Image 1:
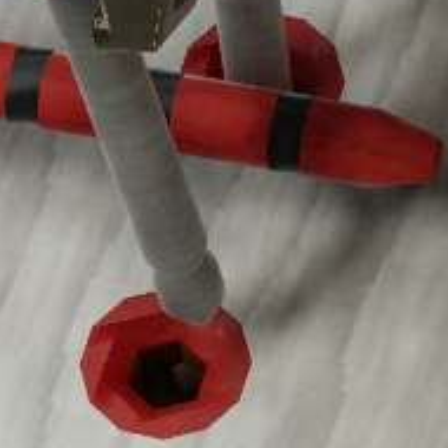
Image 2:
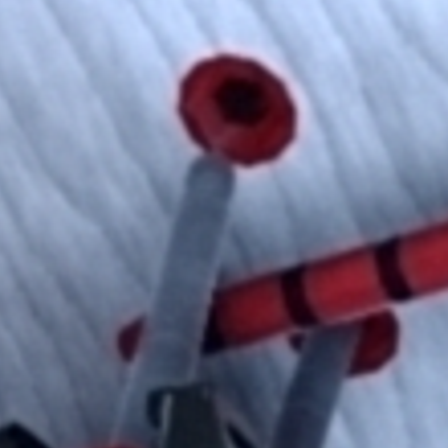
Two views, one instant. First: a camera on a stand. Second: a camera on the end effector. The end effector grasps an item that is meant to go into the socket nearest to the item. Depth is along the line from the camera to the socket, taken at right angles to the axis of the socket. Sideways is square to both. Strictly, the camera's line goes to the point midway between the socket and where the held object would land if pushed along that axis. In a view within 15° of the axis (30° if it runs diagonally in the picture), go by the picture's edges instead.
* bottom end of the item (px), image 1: [201, 316]
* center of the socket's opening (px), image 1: [165, 363]
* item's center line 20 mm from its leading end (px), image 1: [132, 129]
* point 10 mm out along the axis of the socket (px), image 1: [151, 282]
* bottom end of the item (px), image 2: [215, 158]
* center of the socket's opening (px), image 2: [236, 110]
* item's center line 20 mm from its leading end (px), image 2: [179, 306]
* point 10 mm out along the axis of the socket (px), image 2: [203, 175]
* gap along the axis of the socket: 3.3 mm
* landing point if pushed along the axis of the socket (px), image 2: [226, 137]
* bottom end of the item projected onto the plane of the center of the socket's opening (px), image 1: [205, 342]

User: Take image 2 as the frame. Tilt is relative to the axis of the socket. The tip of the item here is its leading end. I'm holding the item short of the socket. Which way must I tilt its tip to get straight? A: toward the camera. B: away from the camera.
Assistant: A

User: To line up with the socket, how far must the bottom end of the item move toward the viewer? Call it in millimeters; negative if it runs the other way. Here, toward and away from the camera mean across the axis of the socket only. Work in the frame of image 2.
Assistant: 2.7

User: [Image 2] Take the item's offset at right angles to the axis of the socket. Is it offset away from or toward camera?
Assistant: Away

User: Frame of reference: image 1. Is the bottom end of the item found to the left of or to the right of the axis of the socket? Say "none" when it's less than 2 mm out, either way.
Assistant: right
